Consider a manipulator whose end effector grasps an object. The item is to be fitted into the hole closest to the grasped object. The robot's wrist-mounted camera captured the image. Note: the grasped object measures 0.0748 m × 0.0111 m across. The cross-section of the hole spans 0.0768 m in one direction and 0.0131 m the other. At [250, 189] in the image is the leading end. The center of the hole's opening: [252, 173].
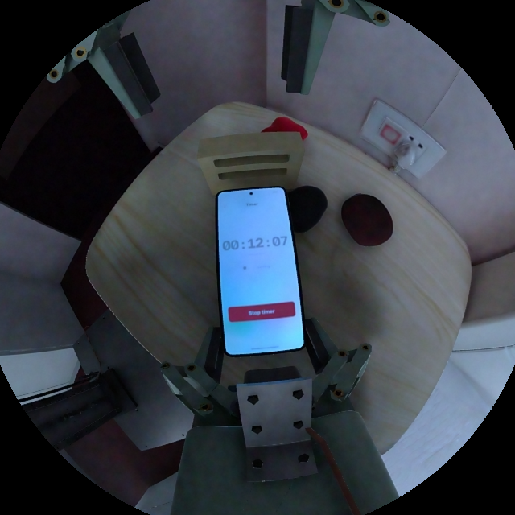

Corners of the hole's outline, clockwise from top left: [217, 173], [287, 168], [286, 175], [219, 180]
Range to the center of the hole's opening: 22.0 cm
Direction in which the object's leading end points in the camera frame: [-0.09, -0.97, 0.24]
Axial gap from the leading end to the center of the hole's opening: 22 mm
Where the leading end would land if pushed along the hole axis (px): [249, 173]
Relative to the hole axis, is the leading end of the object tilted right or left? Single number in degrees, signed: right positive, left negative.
-1
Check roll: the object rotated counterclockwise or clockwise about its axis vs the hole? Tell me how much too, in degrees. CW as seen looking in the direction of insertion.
1° clockwise
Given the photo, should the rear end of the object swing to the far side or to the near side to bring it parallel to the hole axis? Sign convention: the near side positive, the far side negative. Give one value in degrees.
-1
